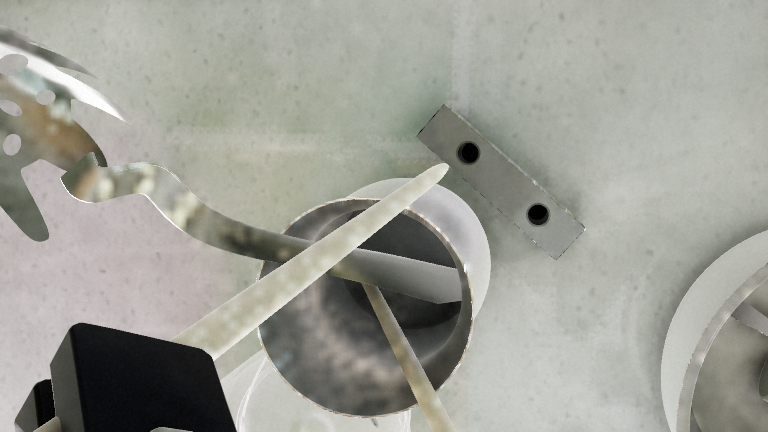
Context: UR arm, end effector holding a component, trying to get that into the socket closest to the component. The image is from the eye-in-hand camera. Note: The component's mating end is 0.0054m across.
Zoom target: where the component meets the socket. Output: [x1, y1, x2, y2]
[390, 110, 490, 210]
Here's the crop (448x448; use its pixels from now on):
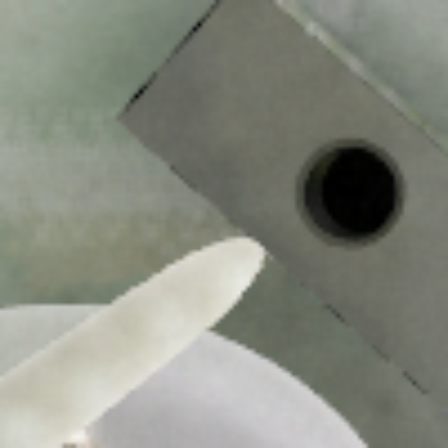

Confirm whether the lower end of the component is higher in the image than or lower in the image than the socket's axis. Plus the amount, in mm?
Lower, 3.2 mm

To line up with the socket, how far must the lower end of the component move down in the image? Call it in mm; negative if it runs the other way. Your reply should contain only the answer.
-3.2

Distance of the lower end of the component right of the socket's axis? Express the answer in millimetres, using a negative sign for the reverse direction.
-1.6

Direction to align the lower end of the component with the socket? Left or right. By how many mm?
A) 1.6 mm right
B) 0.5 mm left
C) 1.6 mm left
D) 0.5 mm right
A

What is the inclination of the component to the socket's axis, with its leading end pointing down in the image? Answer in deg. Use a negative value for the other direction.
-7

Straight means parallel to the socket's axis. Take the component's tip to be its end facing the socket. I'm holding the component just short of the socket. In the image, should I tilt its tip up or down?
Down

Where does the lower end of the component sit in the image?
(248, 253)

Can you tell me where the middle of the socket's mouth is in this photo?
(350, 193)

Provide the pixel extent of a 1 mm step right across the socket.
9.6

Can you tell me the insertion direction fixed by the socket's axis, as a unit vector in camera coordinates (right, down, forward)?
[0.15, -0.08, 0.99]

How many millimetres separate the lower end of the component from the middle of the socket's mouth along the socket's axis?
Can't tell exactly when looking along the axis: probably 100 to 144 mm. A look from the side would settle it.

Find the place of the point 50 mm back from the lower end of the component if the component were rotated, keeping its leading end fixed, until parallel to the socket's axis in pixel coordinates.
(188, 274)

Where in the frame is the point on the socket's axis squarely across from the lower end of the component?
(270, 212)

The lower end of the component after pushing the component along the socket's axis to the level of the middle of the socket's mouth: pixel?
(334, 223)
